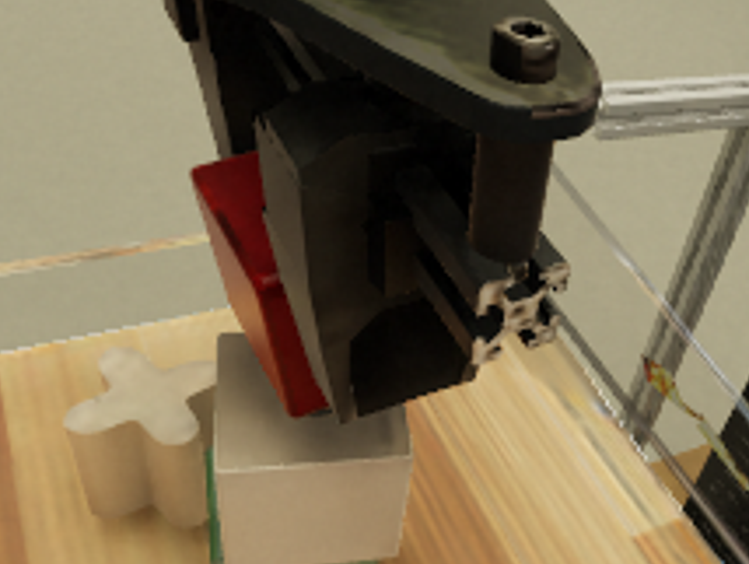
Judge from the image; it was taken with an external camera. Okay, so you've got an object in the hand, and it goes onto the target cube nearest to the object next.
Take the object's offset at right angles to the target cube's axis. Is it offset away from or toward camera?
Away
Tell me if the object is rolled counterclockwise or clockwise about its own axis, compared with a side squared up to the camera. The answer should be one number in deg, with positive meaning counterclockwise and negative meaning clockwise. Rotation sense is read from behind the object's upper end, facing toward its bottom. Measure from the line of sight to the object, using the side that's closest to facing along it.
16
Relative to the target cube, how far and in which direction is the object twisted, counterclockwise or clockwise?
It's twisted 17° counterclockwise.
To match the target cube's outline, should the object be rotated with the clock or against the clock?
with
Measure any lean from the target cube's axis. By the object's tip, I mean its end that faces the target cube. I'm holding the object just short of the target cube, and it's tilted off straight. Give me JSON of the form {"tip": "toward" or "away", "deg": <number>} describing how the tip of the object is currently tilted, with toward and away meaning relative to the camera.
{"tip": "away", "deg": 4}
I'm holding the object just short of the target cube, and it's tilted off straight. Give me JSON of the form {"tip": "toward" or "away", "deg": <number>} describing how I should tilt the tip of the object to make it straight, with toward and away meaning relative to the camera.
{"tip": "toward", "deg": 4}
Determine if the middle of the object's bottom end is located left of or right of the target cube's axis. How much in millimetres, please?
right, 5.4 mm
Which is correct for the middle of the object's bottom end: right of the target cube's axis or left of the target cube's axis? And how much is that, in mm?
right, 5.4 mm
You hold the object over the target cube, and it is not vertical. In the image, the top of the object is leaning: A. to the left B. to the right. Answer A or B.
A
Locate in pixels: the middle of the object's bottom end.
(347,331)
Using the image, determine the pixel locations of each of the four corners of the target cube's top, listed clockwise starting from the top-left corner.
(215,329), (391,325), (416,456), (212,472)
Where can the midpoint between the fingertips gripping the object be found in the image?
(350,306)
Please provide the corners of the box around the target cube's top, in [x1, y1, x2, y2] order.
[212, 325, 416, 472]
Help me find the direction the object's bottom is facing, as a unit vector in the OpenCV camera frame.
[-0.09, 0.65, 0.75]
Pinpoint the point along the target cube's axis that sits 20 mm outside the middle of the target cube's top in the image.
(312,296)
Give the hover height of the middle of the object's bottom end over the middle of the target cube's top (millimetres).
5.4 mm
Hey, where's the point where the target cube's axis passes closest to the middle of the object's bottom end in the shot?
(312,367)
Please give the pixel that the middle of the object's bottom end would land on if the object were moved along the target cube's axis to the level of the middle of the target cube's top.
(346,354)
